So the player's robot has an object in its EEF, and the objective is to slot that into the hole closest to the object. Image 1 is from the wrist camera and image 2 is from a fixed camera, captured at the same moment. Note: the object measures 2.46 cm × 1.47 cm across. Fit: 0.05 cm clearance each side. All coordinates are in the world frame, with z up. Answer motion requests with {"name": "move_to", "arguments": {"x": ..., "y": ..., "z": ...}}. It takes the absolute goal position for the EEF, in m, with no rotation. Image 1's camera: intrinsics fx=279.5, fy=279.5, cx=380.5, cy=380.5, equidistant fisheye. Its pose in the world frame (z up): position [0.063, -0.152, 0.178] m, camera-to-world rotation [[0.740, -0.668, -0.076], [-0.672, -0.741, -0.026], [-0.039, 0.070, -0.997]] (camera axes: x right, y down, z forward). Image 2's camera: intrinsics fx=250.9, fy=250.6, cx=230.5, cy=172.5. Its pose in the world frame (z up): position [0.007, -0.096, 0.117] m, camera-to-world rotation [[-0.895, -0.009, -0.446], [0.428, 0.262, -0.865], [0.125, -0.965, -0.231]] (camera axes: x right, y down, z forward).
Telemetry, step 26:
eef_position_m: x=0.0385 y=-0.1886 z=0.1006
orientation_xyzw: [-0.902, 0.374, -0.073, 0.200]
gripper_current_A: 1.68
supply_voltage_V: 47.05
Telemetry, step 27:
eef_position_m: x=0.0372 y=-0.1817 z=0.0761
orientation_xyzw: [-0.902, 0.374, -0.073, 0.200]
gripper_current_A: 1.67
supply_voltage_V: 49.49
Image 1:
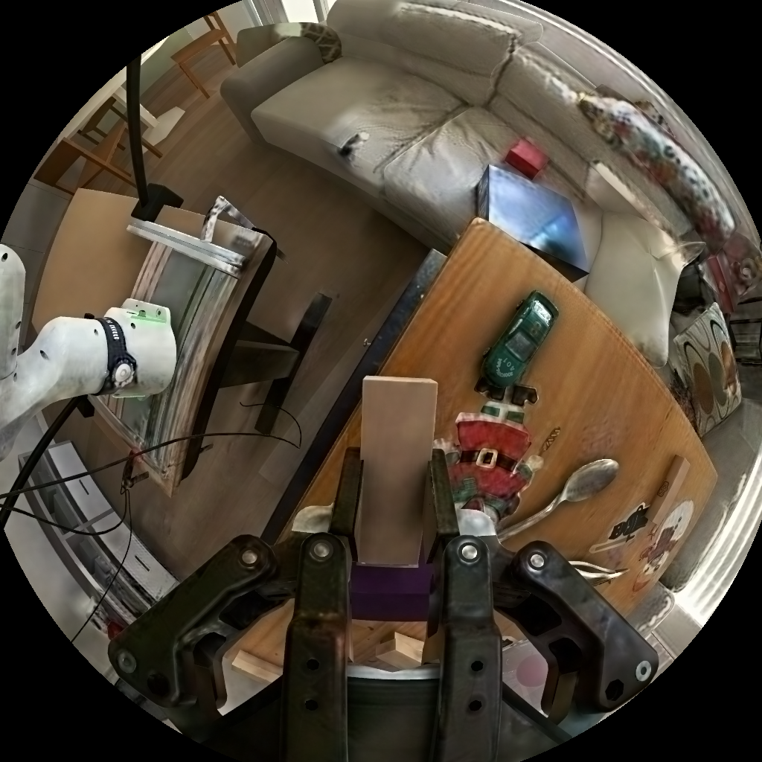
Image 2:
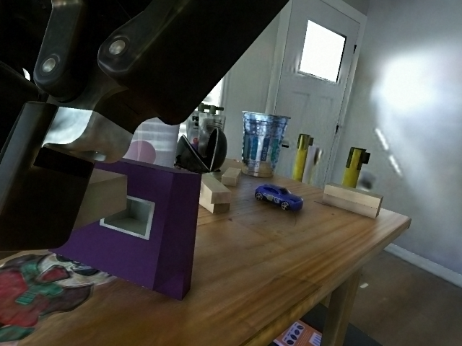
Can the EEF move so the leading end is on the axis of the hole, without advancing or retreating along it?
{"name": "move_to", "arguments": {"x": 0.0396, "y": -0.1798, "z": 0.0619}}

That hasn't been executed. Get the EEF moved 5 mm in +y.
{"name": "move_to", "arguments": {"x": 0.0372, "y": -0.1767, "z": 0.0761}}

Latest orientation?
[-0.902, 0.374, -0.073, 0.200]

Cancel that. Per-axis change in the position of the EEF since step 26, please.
x=-0.0013 y=0.0069 z=-0.0245
